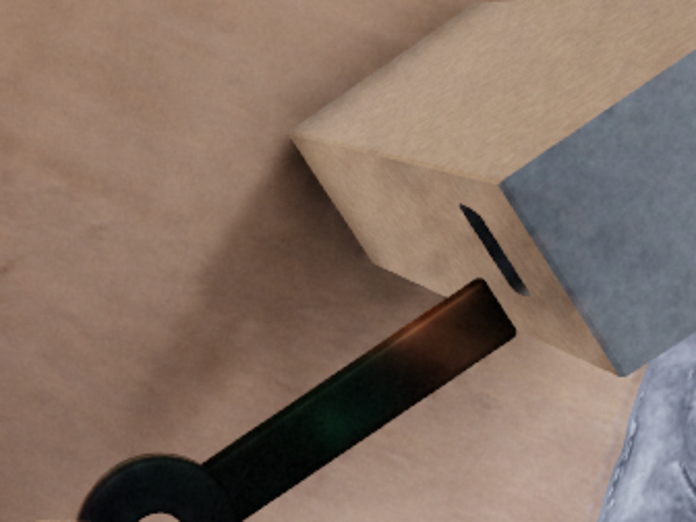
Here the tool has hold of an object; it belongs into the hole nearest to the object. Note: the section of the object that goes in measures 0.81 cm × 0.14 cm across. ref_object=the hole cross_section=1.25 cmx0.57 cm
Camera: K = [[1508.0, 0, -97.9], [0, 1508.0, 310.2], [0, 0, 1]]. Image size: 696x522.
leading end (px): (501, 304)
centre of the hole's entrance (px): (495, 250)
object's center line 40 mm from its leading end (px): (197, 514)
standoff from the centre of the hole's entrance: 3.6 mm
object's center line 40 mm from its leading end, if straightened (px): (194, 510)
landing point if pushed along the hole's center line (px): (530, 285)
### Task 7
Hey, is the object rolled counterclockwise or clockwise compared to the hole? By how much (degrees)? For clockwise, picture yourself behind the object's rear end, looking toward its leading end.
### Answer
clockwise, 1 degree
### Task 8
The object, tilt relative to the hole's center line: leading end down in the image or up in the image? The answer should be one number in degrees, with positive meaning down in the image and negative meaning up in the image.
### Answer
-1
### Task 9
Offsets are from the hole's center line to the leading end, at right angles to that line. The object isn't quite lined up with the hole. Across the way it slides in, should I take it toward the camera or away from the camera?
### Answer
away
